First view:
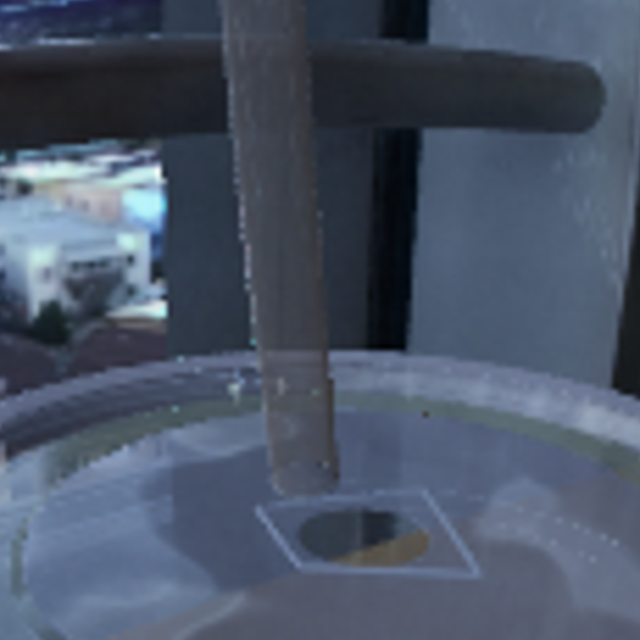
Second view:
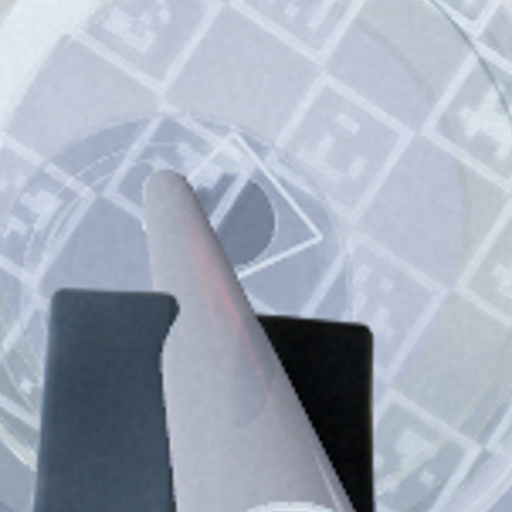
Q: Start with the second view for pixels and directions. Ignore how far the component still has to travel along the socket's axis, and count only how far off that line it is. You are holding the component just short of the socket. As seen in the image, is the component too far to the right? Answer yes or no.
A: No
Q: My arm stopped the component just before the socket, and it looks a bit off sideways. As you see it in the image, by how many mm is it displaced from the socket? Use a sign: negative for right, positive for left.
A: +8 mm
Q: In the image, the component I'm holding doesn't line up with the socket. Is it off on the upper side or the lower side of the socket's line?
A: upper
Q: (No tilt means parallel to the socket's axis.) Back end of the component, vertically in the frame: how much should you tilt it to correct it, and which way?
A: 10°, up
